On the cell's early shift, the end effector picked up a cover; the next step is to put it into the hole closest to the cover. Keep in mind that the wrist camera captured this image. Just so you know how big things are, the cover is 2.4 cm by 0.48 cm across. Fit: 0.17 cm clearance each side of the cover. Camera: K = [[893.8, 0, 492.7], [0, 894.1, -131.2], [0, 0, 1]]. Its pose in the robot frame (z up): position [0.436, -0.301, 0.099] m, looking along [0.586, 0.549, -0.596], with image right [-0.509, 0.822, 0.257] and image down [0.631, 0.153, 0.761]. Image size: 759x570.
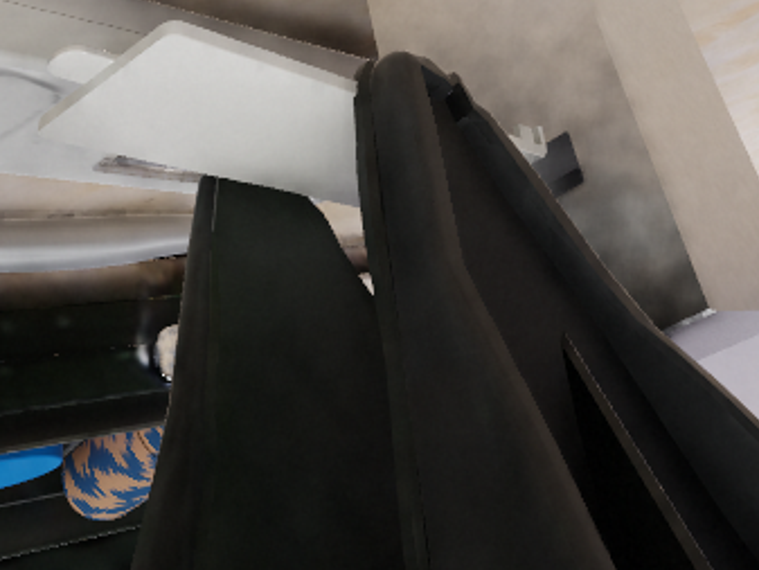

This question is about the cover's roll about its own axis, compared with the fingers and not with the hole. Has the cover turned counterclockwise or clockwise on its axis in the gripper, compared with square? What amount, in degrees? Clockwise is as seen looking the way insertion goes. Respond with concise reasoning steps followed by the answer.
Across its leading end, its midline runs from (480, 161) to (485, 192)
Square in the fingers, that would run from (479, 161) to (486, 192)
So it's rolled about 1° clockwise
Final answer: clockwise, 1°
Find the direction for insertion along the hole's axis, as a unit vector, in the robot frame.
[0.30, 0.96, 0.00]
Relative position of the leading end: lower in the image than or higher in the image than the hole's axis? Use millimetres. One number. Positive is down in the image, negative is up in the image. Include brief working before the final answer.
Leading end at (483, 176), hole at (509, 194)
Gap along the axis ≈ 9.6 mm
Pushed straight in, it lands at (522, 182)
Its miss has a component of 13.9 px up in the image
Scale that way ≈ 6.86 px/mm
Offset = 13.9 / 6.86 = 2.0 mm
Final answer: -2.0
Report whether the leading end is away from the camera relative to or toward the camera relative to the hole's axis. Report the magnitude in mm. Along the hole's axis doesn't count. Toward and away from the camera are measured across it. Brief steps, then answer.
Leading end at (483, 176), hole at (509, 194)
Gap along the axis ≈ 9.6 mm
Pushed straight in, it lands at (522, 182)
Its miss has a component of 12.4 px toward the camera
Scale that way ≈ 5.08 px/mm
Offset = 12.4 / 5.08 = 2.4 mm
Final answer: toward, 2.4 mm
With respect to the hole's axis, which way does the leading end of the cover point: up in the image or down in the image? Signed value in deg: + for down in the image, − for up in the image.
5
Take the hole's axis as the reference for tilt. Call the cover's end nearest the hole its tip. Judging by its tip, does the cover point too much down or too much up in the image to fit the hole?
down
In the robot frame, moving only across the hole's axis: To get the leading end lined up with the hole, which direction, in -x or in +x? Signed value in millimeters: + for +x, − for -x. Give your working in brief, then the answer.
Move down in the image ≈ 2.0 mm, along [0.46, -0.14, 0.88]
Move away from the camera ≈ 2.4 mm, along [0.84, -0.26, -0.48]
x: 2.0 × 0.46 + 2.4 × 0.84 = 2.9 mm
Final answer: 2.9
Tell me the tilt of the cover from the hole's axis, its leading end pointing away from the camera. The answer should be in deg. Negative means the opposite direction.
-1
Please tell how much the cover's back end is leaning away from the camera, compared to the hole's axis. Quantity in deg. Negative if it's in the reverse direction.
1
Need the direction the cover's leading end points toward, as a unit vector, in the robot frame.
[0.32, 0.94, 0.08]
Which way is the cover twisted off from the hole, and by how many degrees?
Clockwise, 2°
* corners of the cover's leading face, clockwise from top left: (422, 192), (542, 127), (550, 158), (426, 223)
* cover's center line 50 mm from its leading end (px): (191, 91)
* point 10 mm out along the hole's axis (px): (466, 188)
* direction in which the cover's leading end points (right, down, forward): [0.63, 0.41, 0.66]
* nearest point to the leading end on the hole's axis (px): (468, 189)
